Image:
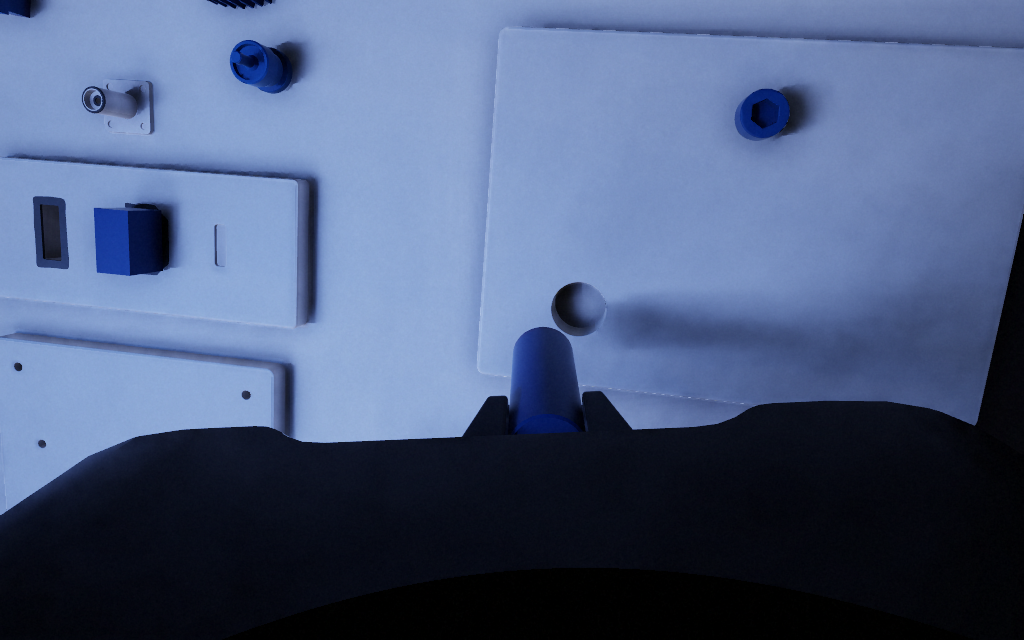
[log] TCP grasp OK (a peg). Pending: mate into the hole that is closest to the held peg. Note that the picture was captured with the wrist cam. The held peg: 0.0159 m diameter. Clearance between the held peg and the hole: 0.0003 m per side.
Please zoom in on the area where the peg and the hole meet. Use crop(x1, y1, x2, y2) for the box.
crop(460, 270, 690, 500)
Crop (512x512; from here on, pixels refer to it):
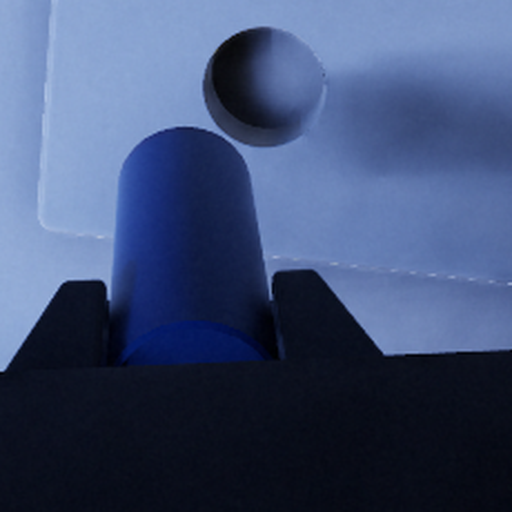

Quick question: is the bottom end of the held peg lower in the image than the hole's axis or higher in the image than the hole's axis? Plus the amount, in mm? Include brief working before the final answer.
Leading end at x=184, y=187, hole at x=264, y=87
Gap along the axis ≈ 31.8 mm
Pushed straight in, it lands at x=206, y=136
Its miss has a component of 49.9 px toward the bottom of the picture
Scale that way ≈ 7.04 px/mm
Offset = 49.9 / 7.04 = 7.1 mm
Final answer: 7.1 mm lower

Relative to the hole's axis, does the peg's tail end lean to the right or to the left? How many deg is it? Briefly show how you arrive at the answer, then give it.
Leading end at x=184, y=187
30 mm back along its center line: x=189, y=303
If it were straight, that would be at x=154, y=257
The difference has a component of 35.1 px to the right
At about 10.06 px/mm, that's 35.1 / 10.06 = 3.5 mm
Its tail end leans asin(3.5 / 30) = 7° that way, so its leading end points to the left
Final answer: 7 deg right

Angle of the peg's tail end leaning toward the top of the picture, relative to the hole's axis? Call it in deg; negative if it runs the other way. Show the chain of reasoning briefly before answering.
Leading end at x=184, y=187
30 mm back along its center line: x=189, y=303
If it were straight, that would be at x=154, y=257
The difference has a component of 47.1 px toward the bottom of the picture
At about 9.72 px/mm, that's 47.1 / 9.72 = 4.8 mm
Its tail end leans asin(4.8 / 30) = 9° that way, so its leading end points toward the top of the picture
Final answer: -9
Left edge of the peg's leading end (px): x=117, y=188
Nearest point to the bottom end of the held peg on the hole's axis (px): x=252, y=131
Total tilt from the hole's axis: 11 deg
